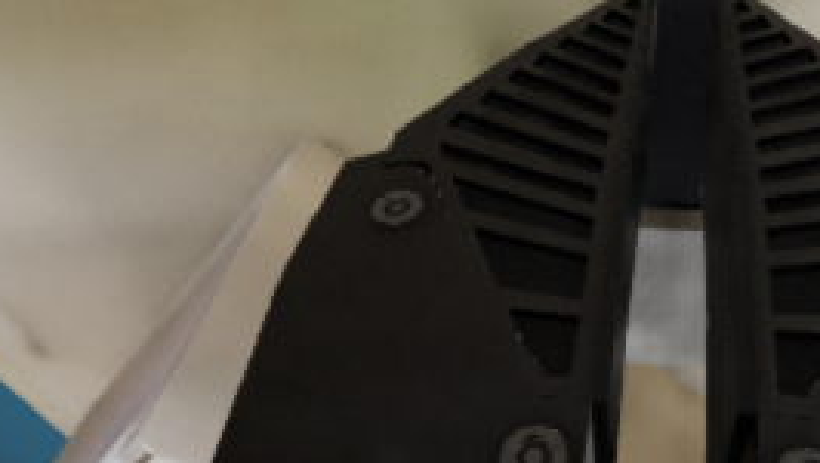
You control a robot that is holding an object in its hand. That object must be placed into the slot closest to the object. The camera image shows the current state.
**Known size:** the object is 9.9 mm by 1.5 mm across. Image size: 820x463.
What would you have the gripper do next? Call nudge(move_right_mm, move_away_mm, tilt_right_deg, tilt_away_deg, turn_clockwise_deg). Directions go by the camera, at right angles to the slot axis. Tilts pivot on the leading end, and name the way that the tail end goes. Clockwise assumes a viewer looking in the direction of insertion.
nudge(-0.2, 0.4, -1, -15, -11)

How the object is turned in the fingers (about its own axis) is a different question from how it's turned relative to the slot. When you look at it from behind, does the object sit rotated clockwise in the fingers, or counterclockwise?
clockwise

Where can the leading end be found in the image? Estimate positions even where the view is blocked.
(672, 199)

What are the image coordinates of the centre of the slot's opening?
(670, 203)

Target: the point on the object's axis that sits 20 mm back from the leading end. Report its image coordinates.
(680, 90)

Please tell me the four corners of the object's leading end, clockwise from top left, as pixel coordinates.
(645, 193), (700, 201), (699, 205), (643, 197)

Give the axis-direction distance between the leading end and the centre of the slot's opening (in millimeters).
1

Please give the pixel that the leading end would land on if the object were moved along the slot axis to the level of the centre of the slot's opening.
(671, 204)
